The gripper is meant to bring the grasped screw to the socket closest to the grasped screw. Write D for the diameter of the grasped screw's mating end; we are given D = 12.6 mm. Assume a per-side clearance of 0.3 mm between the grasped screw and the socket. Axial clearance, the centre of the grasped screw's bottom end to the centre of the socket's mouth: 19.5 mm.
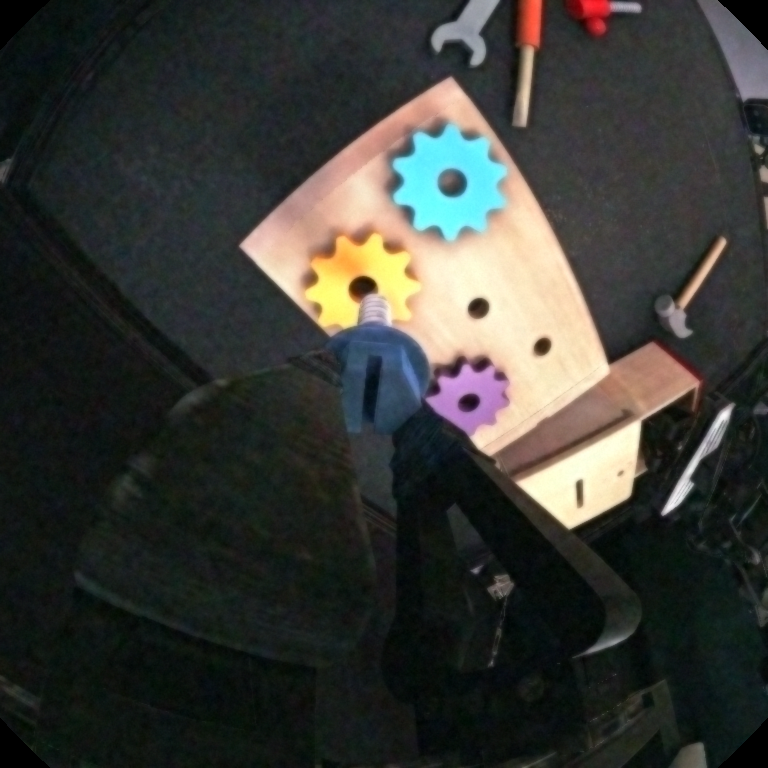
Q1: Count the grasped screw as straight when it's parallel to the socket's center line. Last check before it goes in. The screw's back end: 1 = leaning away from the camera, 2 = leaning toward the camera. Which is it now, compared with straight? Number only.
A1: 1

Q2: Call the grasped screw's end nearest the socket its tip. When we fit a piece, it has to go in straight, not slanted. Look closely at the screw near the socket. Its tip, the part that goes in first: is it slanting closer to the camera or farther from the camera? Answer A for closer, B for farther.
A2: A

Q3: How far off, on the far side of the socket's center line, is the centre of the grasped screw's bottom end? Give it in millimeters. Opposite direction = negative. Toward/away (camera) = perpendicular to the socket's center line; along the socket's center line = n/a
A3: 1

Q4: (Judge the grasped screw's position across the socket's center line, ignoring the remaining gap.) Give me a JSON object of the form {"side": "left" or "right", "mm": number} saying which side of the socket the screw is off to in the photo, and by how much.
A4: {"side": "right", "mm": 4}

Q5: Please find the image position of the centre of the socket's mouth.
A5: [363, 290]

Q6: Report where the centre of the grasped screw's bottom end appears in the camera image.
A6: [374, 304]

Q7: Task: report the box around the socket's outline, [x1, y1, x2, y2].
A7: [348, 276, 377, 303]

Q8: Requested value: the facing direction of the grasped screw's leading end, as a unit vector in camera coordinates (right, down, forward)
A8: [0.00, -0.62, 0.78]

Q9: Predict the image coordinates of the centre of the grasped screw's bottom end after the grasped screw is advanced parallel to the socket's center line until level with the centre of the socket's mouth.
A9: [371, 290]

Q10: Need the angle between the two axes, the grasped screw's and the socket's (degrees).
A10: 7.5 degrees
